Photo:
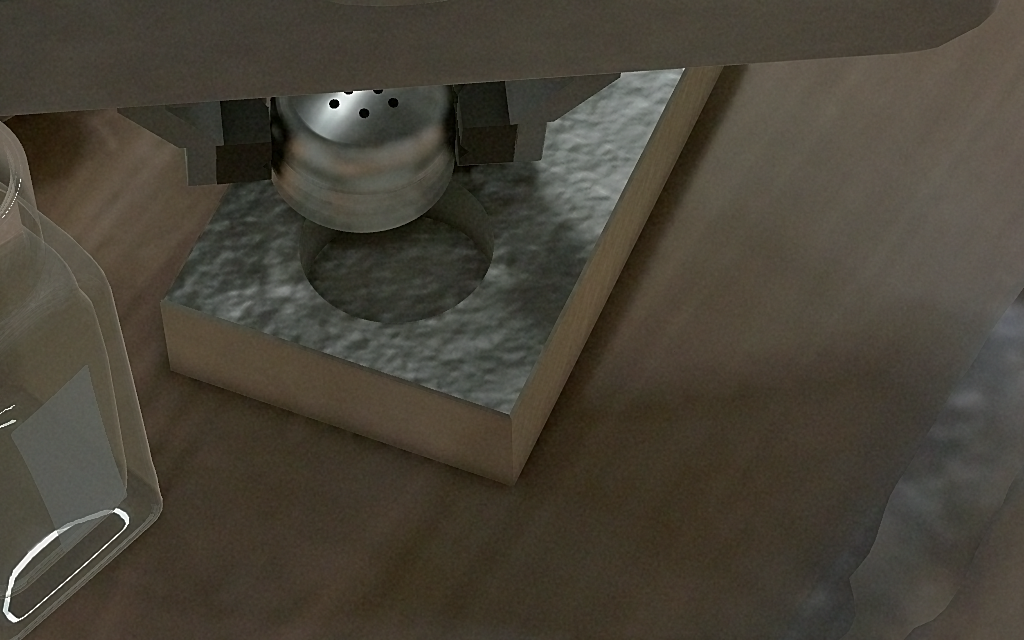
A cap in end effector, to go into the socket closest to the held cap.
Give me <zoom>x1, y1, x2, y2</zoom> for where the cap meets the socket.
<zoom>160, 0, 640, 480</zoom>
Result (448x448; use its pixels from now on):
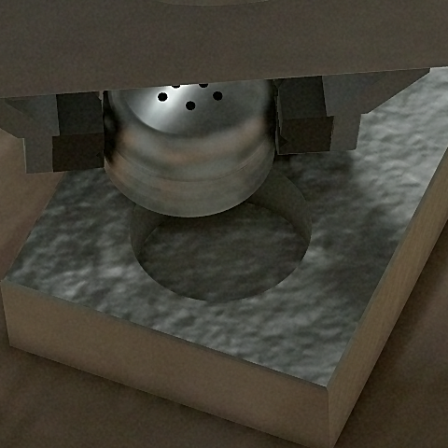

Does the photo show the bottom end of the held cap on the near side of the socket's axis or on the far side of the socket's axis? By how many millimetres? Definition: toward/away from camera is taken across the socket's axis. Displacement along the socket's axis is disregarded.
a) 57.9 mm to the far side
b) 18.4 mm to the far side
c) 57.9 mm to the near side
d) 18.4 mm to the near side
b

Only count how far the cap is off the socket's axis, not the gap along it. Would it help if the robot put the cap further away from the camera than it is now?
No

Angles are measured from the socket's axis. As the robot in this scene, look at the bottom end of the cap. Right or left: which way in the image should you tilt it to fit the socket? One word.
right

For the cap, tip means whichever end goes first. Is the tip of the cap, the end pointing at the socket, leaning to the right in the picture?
No

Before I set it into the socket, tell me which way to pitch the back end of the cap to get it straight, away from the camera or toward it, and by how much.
Away from the camera by 3°

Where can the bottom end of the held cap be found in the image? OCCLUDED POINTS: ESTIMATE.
[187, 144]

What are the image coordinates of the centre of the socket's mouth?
[220, 227]

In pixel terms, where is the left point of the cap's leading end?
[99, 148]

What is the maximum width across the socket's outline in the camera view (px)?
182 px

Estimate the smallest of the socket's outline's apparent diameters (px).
144 px

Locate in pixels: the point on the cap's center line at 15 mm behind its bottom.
[188, 96]

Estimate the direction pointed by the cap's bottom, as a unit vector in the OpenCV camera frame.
[-0.05, 0.54, 0.84]

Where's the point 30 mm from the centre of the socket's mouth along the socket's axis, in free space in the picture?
[213, 124]

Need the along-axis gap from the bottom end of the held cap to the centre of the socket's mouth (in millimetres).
2.2 mm

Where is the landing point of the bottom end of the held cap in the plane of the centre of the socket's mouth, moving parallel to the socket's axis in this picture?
[187, 152]
